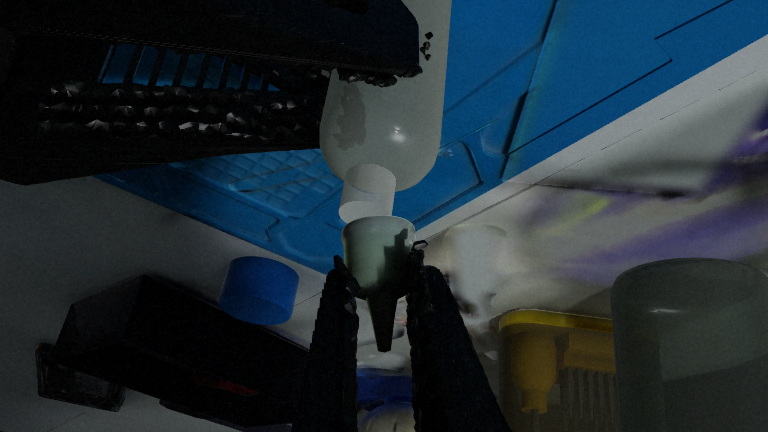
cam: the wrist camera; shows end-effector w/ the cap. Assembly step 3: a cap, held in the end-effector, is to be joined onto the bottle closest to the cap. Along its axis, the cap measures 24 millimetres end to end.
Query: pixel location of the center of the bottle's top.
(364, 215)
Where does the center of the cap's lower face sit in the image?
(378, 231)
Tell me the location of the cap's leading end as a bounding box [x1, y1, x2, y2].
[341, 214, 415, 247]
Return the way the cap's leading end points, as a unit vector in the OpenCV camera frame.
[-0.06, -0.89, 0.45]
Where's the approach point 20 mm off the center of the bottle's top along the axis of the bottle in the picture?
(350, 305)
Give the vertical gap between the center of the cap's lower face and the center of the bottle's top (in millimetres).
3.9 mm
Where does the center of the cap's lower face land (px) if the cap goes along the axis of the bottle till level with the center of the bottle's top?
(380, 215)
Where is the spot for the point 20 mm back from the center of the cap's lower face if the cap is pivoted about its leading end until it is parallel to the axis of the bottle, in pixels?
(365, 325)
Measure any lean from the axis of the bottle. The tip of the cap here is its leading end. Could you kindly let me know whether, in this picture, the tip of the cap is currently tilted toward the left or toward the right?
The tip is tilted toward the left.
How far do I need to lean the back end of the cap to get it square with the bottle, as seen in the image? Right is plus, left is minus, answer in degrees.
-10°
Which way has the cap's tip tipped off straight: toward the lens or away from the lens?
Toward the lens, by 5°.
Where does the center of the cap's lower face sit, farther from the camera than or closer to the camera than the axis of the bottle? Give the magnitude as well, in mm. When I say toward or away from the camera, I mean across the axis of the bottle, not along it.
Closer, 0.9 mm
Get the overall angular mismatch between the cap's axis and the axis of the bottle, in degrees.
11°
